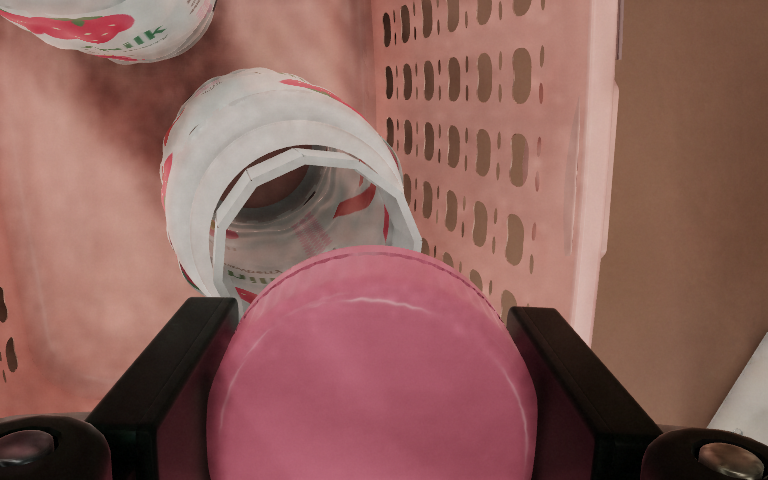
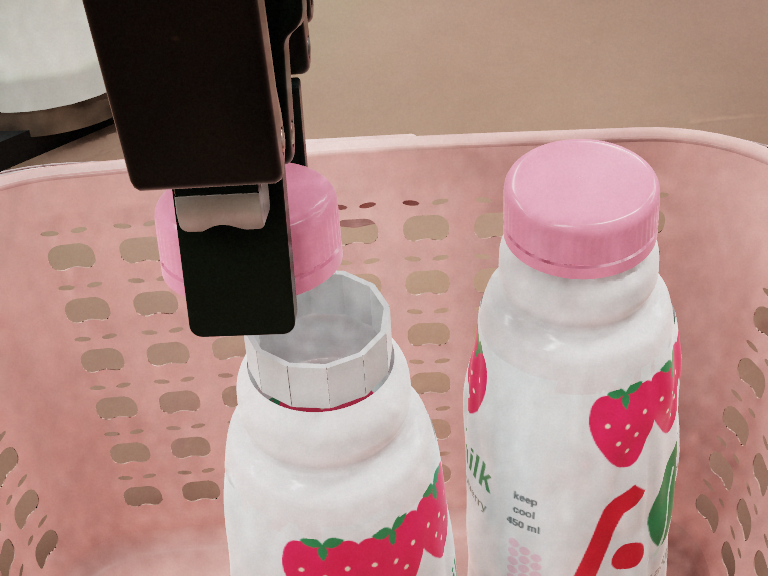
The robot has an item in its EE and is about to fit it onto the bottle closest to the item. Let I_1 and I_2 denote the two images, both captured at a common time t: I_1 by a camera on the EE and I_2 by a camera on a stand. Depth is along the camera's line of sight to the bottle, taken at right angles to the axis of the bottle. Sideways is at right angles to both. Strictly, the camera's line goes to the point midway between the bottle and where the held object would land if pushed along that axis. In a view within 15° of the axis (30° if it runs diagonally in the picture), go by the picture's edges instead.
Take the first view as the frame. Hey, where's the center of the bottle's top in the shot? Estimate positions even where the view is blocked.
(321, 261)
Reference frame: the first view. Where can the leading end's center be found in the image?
(371, 385)
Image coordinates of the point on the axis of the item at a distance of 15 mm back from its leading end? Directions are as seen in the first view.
(373, 444)
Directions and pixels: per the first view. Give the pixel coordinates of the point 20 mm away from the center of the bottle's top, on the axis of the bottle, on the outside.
(344, 299)
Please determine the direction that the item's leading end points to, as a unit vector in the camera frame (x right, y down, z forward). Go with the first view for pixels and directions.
[-0.04, -0.24, 0.97]
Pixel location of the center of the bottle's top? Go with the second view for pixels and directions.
(316, 316)
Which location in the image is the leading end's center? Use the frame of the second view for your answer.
(252, 260)
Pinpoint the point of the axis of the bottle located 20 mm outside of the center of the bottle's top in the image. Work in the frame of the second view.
(309, 250)
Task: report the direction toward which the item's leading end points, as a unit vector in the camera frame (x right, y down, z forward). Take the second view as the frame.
[0.06, 0.87, 0.48]
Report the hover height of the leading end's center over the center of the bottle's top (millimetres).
20.7 mm
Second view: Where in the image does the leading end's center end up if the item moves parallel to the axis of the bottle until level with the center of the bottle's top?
(262, 329)
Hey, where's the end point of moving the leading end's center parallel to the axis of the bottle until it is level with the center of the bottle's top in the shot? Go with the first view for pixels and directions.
(344, 332)
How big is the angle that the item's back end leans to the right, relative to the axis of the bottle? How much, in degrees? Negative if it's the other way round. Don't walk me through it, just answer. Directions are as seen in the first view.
-11
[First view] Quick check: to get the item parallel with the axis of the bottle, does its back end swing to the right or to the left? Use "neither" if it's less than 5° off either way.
Right
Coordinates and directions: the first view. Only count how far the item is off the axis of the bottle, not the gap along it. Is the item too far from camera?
Yes
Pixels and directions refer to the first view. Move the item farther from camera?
No
